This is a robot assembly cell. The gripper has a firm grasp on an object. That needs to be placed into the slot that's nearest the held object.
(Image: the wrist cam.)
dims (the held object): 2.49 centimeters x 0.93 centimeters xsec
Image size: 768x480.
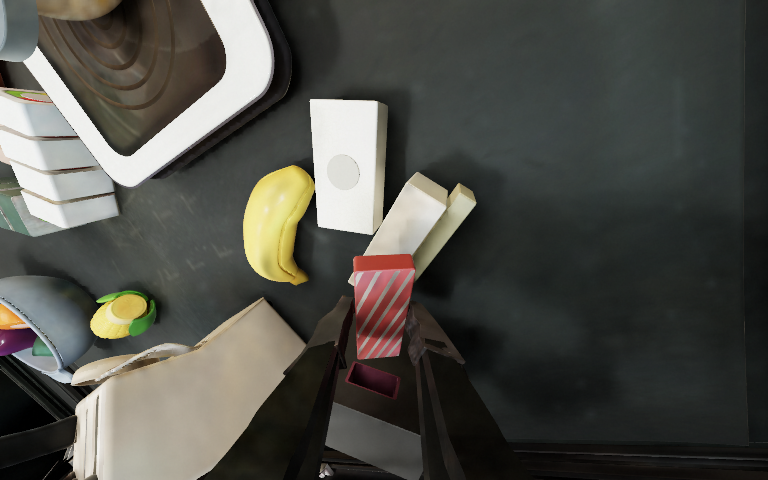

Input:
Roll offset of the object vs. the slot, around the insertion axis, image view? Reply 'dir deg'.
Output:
ccw 23
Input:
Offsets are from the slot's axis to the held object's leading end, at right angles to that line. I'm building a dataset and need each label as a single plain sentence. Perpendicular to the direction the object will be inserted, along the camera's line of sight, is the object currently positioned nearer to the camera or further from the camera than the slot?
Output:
It is positioned further from the camera.
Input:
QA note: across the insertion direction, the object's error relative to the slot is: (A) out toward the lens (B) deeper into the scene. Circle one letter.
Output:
B
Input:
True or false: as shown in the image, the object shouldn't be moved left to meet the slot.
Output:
True
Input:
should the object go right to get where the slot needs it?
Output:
yes
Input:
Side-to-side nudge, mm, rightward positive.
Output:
1 mm
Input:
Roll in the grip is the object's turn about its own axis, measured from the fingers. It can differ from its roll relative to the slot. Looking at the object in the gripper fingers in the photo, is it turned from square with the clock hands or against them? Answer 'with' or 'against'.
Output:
against
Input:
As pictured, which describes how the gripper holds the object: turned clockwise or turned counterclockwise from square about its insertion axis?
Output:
It's held turned counterclockwise from square.
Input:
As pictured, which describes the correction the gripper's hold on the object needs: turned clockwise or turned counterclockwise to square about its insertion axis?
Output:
It needs to be turned clockwise.
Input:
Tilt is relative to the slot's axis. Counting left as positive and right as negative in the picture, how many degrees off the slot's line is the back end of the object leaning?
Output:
4°
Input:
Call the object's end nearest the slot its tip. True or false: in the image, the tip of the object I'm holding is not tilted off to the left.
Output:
True
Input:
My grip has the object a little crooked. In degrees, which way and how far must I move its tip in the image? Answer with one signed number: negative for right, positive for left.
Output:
4°
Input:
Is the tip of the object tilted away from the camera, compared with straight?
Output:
Yes
